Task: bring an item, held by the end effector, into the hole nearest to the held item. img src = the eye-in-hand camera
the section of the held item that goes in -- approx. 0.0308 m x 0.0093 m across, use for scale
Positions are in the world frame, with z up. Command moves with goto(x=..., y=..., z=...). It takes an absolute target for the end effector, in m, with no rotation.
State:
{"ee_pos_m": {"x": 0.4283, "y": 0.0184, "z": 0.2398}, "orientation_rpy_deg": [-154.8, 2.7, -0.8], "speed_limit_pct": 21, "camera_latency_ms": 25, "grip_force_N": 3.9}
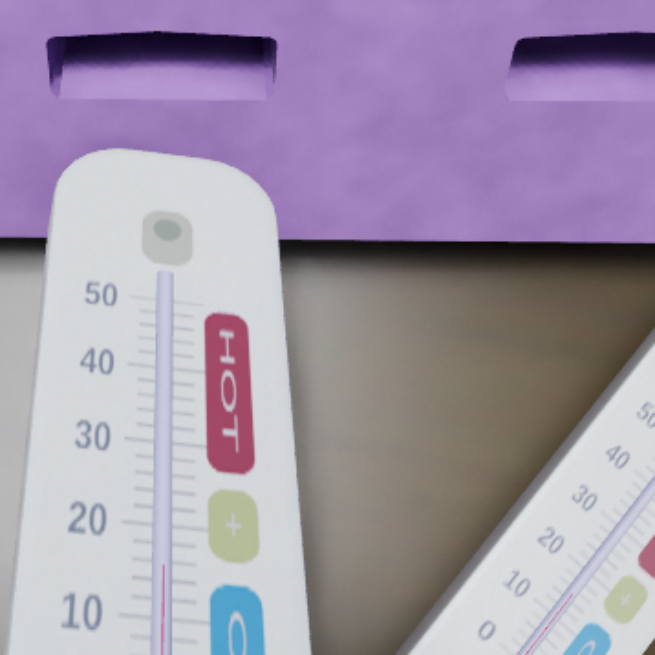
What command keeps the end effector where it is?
goto(x=0.4283, y=0.0184, z=0.2398)
